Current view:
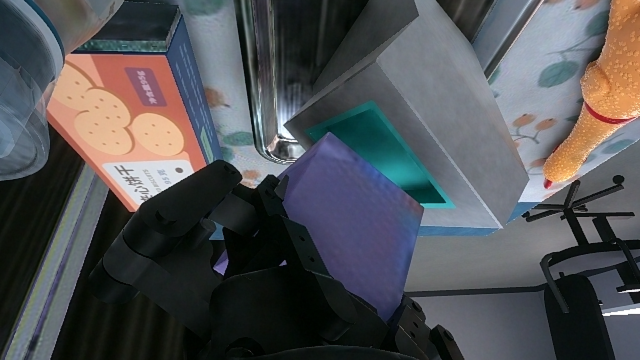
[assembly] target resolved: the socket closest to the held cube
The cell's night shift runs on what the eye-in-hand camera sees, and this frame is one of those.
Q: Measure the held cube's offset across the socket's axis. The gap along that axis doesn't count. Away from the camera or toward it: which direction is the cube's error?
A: Away from the camera.
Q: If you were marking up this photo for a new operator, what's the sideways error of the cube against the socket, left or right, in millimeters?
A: Left, 3.1 mm
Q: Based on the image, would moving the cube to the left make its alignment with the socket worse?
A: Yes
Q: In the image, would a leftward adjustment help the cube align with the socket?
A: No
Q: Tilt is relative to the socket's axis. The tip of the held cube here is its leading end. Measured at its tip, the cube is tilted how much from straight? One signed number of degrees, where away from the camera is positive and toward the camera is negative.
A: +14°
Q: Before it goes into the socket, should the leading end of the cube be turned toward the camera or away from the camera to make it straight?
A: toward
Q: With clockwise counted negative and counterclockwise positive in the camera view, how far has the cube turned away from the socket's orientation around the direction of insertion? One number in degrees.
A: +9°
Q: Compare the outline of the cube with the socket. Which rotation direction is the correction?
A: Clockwise
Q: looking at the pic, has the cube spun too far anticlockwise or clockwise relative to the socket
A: anticlockwise
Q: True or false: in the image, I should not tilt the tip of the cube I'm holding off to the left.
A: True
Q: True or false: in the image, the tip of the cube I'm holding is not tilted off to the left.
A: False
